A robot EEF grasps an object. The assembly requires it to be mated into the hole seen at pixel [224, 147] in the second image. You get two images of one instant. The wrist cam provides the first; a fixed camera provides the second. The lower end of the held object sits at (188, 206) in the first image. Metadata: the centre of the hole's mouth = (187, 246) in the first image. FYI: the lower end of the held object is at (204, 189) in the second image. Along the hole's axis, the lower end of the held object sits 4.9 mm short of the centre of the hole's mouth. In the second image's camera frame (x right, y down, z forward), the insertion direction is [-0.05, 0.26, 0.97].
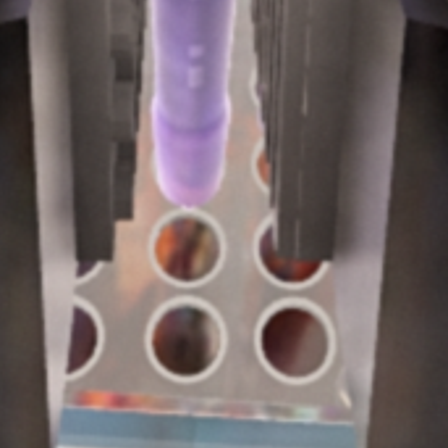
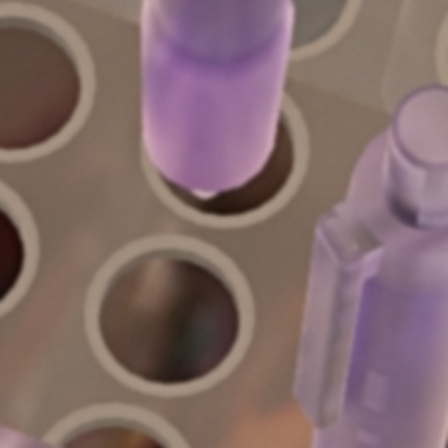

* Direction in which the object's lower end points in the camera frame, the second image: [-0.05, 0.25, 0.97]
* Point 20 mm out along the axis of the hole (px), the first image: (188, 211)
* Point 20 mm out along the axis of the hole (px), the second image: (231, 70)
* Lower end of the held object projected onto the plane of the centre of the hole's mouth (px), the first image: (188, 215)
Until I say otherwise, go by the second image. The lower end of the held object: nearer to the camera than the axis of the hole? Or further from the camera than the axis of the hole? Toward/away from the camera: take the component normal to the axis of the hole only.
Nearer
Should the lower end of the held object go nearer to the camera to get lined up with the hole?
No
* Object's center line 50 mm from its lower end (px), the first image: (191, 91)
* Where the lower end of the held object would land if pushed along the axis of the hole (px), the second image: (203, 208)
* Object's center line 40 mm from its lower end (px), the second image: (216, 33)
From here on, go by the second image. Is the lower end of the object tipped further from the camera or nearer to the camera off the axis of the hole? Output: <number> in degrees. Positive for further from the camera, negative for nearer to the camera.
0
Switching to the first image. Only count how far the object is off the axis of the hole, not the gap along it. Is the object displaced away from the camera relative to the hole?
Yes
